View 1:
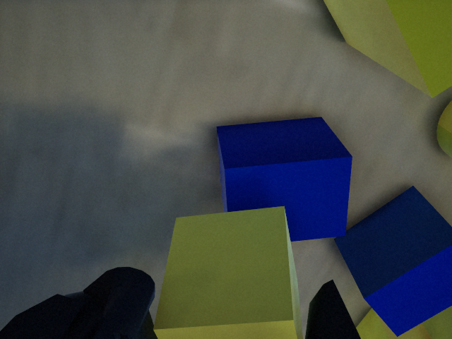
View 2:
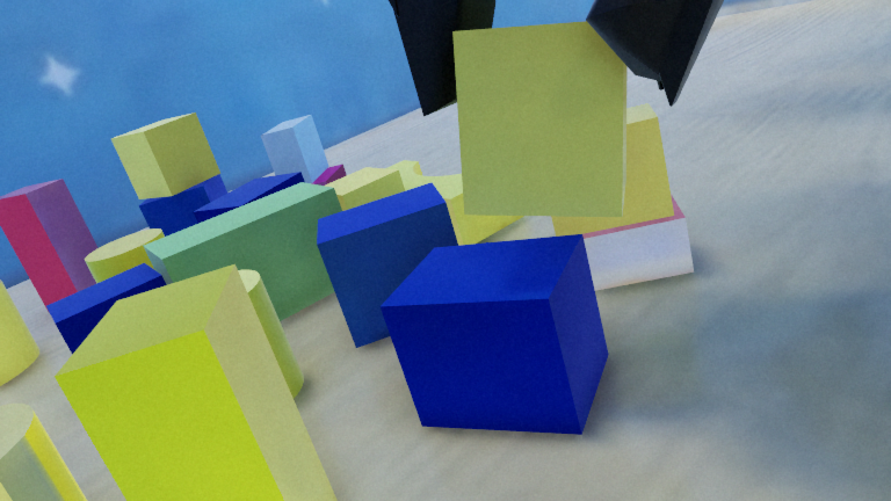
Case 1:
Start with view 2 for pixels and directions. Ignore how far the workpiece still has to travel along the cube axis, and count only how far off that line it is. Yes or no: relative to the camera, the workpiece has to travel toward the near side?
No
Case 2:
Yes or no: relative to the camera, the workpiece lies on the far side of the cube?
No
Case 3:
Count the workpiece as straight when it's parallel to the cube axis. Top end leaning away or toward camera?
away
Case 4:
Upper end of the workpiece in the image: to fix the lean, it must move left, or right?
left
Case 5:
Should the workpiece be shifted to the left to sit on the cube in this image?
Yes
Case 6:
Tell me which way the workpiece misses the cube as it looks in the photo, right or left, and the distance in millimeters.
Right, 16.5 millimeters
